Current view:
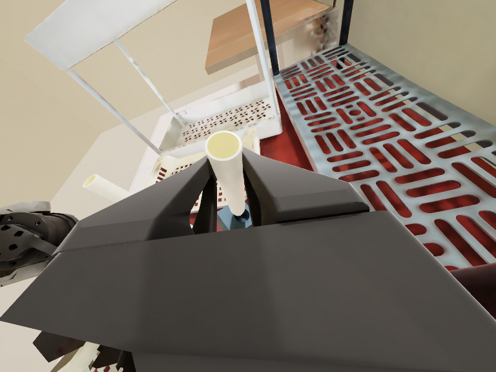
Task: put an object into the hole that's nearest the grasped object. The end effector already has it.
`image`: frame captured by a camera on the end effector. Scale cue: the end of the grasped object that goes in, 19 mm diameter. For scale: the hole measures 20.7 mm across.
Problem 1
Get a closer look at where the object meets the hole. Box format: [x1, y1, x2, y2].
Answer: [210, 160, 310, 260]
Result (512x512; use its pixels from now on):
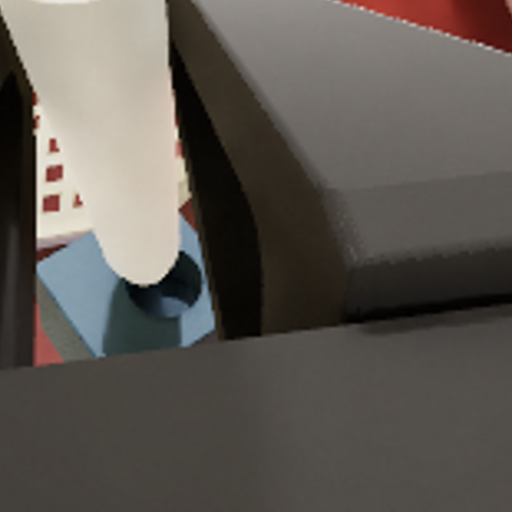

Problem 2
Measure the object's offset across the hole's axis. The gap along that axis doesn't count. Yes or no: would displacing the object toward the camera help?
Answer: Yes

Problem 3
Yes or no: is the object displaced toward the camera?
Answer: No

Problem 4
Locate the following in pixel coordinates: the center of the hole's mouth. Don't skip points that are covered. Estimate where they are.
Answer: [164, 280]

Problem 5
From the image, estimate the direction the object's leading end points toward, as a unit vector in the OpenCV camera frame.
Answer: [0.00, 0.39, 0.92]

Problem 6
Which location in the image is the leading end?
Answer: [144, 257]

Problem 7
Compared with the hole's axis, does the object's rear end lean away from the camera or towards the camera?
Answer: Towards

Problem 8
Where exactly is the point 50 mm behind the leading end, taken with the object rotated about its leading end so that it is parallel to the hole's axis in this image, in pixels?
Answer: [151, 147]

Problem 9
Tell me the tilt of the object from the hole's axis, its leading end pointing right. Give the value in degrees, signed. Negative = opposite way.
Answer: 4

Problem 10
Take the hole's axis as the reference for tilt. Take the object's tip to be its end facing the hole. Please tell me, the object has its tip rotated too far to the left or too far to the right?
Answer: Too far to the right.

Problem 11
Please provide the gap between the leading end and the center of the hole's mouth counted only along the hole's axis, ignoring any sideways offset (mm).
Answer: 4.1 mm
